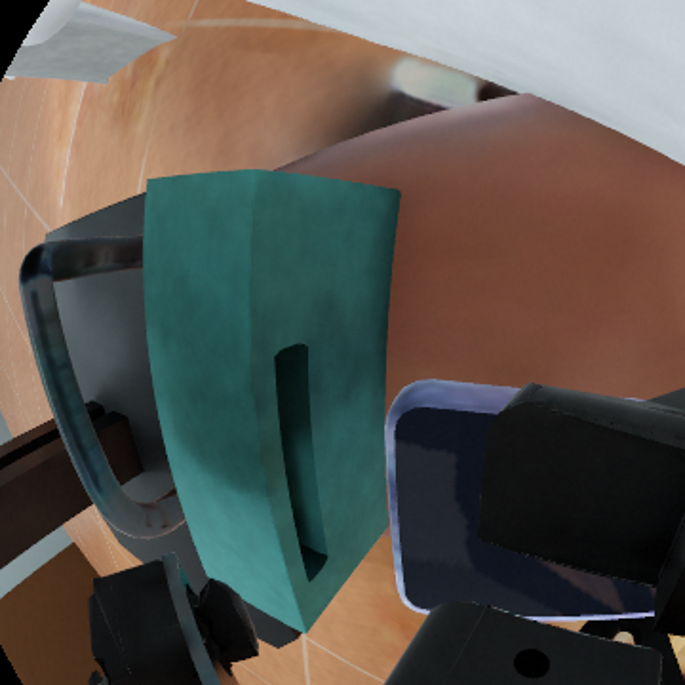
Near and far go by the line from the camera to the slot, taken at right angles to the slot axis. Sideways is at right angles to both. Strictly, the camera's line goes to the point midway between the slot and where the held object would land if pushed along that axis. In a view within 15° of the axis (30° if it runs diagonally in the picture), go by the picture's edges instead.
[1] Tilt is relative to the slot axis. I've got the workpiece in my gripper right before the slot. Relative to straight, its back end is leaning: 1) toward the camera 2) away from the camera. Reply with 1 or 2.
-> 2
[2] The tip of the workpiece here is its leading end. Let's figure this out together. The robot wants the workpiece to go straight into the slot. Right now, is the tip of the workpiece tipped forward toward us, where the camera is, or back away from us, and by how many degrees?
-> Forward toward us, 10.9 degrees.
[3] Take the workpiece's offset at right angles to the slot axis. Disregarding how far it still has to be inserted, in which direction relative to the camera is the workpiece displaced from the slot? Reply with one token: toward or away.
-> away
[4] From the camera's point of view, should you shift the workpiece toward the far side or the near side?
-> The near side
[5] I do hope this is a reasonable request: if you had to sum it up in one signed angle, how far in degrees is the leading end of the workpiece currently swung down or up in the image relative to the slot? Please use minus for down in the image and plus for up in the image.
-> -11.2°
